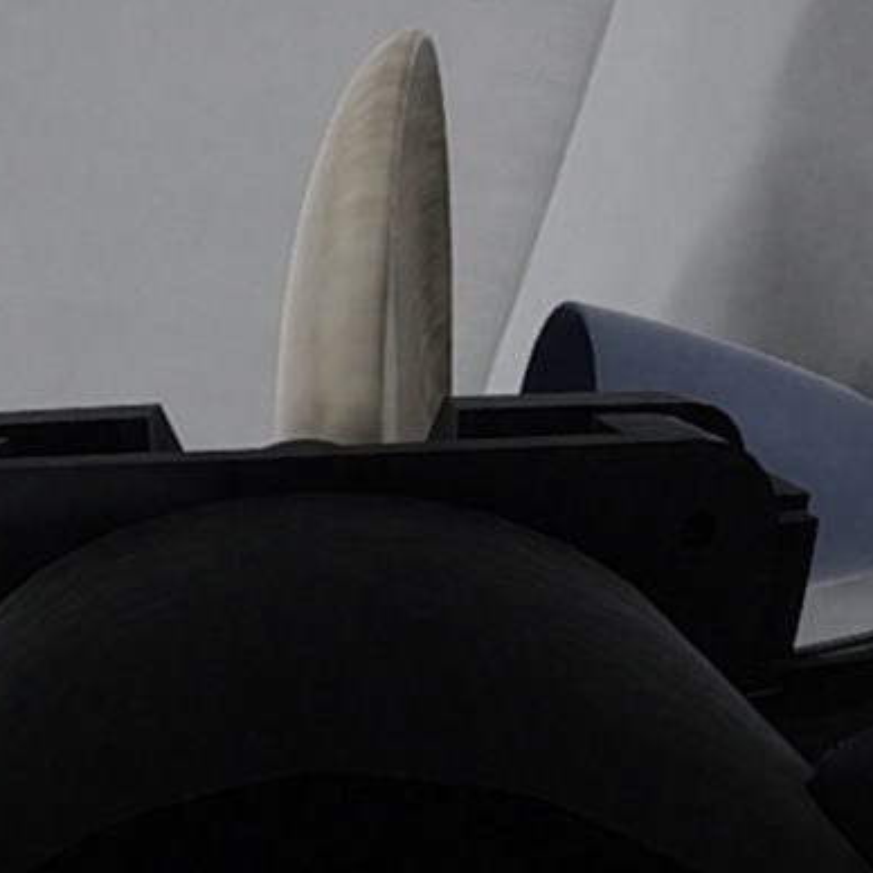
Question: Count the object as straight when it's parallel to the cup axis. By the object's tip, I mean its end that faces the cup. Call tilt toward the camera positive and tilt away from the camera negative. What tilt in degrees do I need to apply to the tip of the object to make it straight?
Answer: -11°
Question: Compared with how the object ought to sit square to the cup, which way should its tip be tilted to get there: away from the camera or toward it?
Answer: Away from the camera
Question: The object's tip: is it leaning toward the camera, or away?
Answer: toward
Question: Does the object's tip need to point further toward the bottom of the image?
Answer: Yes
